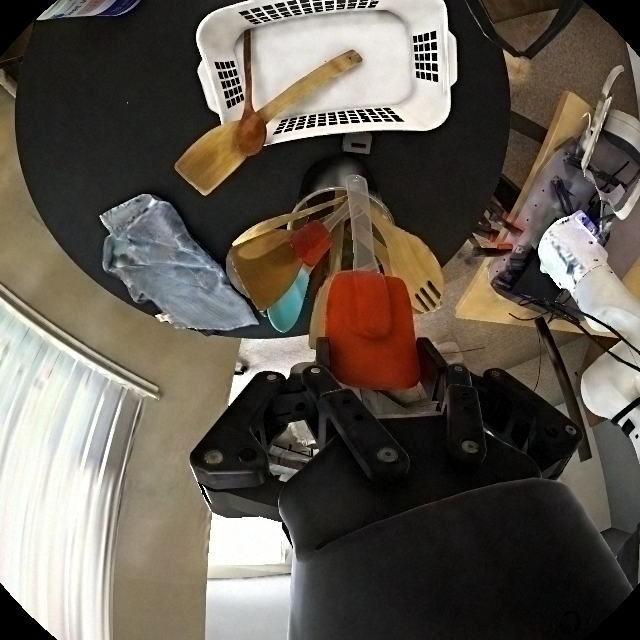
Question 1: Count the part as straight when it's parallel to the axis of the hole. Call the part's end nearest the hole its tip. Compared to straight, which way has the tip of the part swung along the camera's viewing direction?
Toward the camera

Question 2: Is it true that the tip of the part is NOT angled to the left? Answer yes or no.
yes

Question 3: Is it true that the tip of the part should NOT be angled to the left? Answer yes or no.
no

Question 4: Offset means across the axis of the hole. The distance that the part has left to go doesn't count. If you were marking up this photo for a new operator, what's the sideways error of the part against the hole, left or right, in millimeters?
Left, 16.0 mm
